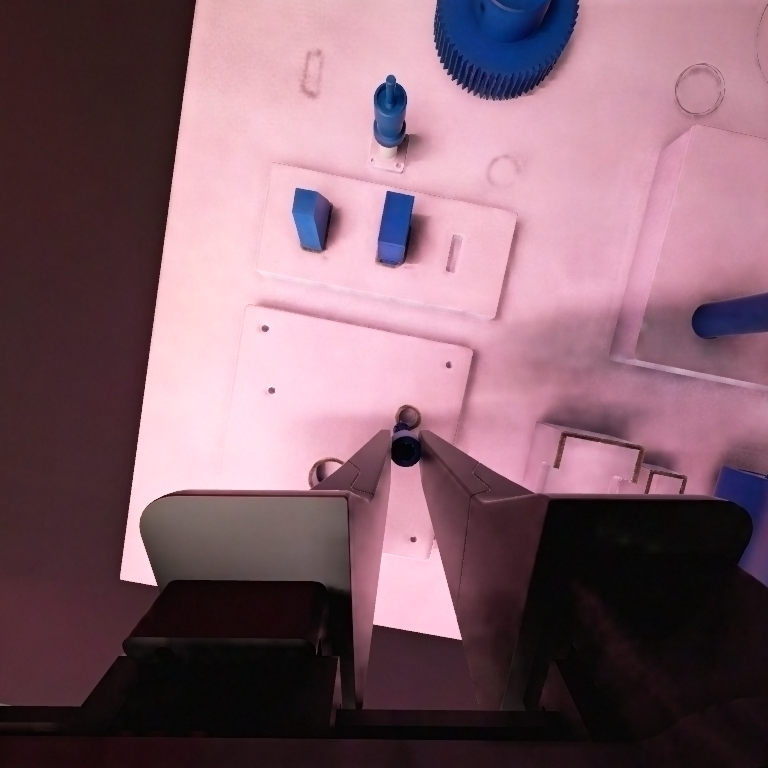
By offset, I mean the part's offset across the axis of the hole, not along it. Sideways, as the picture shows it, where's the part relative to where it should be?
Too far left
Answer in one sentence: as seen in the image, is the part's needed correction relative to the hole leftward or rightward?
Its needed correction is rightward.
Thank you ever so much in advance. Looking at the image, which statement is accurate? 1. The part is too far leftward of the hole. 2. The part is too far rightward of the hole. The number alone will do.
1
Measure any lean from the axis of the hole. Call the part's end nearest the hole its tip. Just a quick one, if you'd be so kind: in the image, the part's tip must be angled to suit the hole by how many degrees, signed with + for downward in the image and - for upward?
+3°
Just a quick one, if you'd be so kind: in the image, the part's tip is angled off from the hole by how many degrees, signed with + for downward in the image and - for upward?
-3°
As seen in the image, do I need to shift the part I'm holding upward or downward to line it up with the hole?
upward
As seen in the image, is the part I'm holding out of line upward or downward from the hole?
downward
